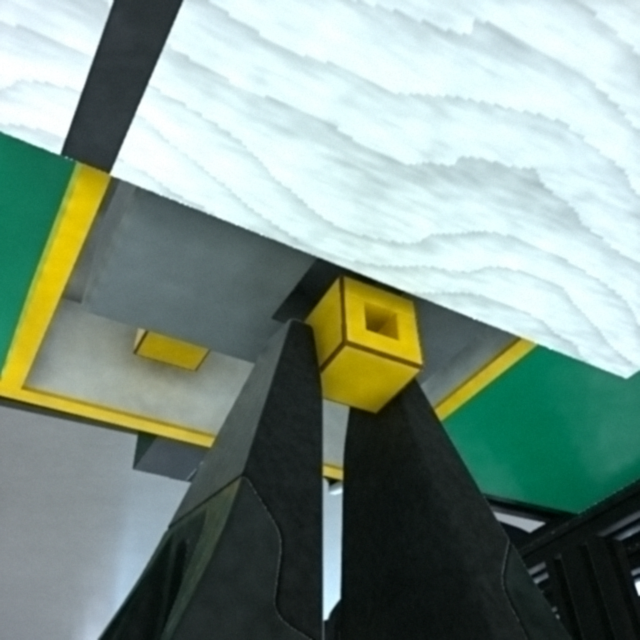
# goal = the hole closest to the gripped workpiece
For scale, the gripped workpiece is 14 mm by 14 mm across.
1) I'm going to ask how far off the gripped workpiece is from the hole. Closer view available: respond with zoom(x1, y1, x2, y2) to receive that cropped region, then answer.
zoom(190, 180, 470, 460)
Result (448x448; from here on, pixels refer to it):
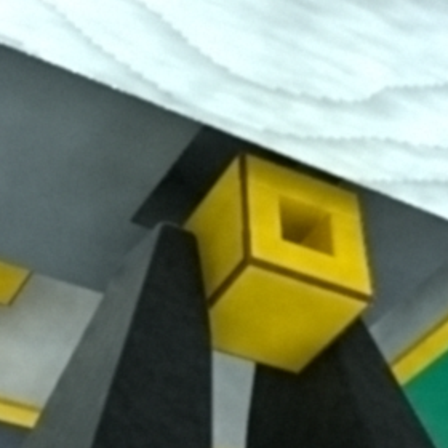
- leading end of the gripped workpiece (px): [267, 212]
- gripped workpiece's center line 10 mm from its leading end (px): [272, 288]
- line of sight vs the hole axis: 48°
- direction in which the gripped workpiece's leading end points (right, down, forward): [-0.02, -0.75, 0.66]
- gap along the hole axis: 3.8 mm
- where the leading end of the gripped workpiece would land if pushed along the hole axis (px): [264, 185]
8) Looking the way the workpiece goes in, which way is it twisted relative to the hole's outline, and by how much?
Counterclockwise, 2°
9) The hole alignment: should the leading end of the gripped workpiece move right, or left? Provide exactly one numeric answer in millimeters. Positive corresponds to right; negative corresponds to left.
-3.3
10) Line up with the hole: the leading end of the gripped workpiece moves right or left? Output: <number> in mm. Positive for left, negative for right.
+3.3
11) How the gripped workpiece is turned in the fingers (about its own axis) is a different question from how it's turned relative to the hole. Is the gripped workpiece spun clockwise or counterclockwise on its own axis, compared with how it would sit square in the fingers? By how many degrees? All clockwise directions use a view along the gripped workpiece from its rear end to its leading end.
2° counterclockwise
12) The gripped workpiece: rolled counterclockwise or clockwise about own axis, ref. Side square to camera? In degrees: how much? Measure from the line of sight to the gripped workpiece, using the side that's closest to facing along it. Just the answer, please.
33° clockwise
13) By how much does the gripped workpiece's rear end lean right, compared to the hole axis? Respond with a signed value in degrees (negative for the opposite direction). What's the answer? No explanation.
-1
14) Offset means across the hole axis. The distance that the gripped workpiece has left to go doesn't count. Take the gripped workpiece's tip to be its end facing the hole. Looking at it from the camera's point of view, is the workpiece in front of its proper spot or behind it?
front
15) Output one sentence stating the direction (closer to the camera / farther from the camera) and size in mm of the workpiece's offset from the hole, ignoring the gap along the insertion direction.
The workpiece is 1.8 mm closer to the camera.
